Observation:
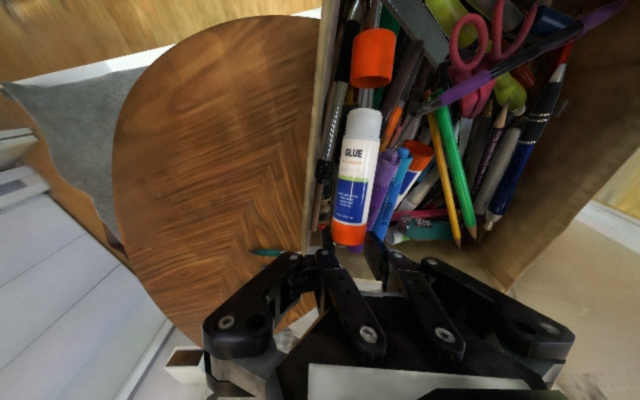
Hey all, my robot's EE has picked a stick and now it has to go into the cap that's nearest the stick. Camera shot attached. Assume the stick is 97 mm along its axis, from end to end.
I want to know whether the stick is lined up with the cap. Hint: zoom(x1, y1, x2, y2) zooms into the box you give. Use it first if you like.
zoom(270, 20, 510, 260)
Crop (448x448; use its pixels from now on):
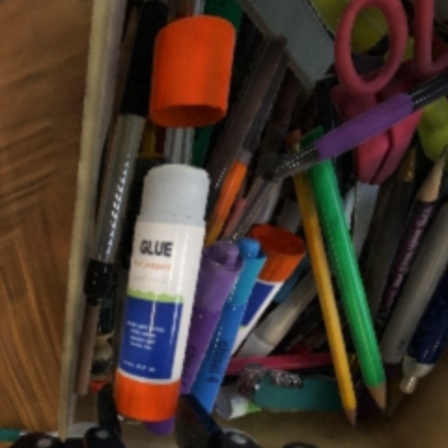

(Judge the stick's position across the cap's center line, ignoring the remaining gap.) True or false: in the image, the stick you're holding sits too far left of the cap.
True

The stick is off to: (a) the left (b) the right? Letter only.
a

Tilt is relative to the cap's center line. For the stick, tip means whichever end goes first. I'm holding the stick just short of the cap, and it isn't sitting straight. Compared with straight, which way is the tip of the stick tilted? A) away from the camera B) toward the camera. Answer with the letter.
A

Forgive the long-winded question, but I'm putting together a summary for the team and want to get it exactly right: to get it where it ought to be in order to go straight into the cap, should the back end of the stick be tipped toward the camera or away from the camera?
Away

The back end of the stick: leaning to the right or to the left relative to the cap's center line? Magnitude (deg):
3° left

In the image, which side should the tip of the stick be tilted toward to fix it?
Left

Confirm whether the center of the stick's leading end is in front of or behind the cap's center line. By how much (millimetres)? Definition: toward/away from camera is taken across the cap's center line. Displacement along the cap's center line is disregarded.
3 mm in front

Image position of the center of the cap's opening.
(186, 117)

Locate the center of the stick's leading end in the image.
(177, 171)

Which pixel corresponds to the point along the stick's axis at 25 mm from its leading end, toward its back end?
(169, 239)

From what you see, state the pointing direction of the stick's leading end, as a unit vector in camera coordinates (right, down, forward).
[0.09, -0.98, -0.20]

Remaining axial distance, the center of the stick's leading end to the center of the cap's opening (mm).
19 mm

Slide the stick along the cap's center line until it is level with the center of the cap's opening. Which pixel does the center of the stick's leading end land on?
(182, 114)
